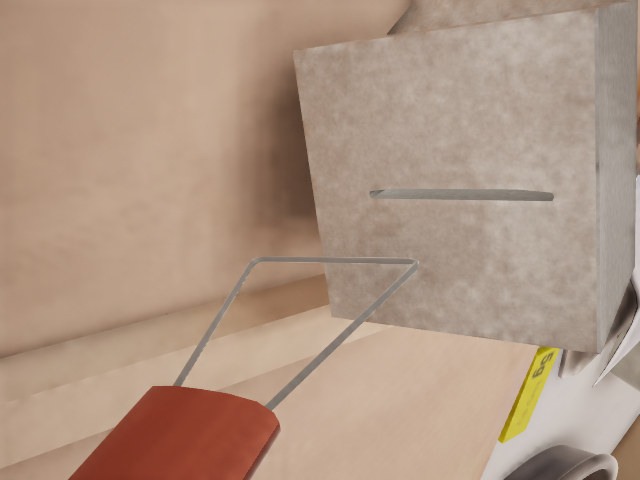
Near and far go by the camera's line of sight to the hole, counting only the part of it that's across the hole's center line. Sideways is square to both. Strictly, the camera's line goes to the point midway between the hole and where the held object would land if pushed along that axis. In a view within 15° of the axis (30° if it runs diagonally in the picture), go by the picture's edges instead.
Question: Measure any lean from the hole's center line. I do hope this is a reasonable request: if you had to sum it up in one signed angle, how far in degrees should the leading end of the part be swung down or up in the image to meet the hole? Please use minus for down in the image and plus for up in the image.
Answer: -12°
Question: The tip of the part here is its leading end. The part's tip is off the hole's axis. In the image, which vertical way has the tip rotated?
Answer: Up
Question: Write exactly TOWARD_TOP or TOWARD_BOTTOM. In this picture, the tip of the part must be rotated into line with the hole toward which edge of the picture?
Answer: TOWARD_BOTTOM
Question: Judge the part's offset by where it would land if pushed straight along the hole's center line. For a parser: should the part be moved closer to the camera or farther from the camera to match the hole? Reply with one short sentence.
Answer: It should be moved closer to the camera.
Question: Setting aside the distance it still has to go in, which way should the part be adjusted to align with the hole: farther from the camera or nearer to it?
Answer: Nearer
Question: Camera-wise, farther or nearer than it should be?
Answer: Farther
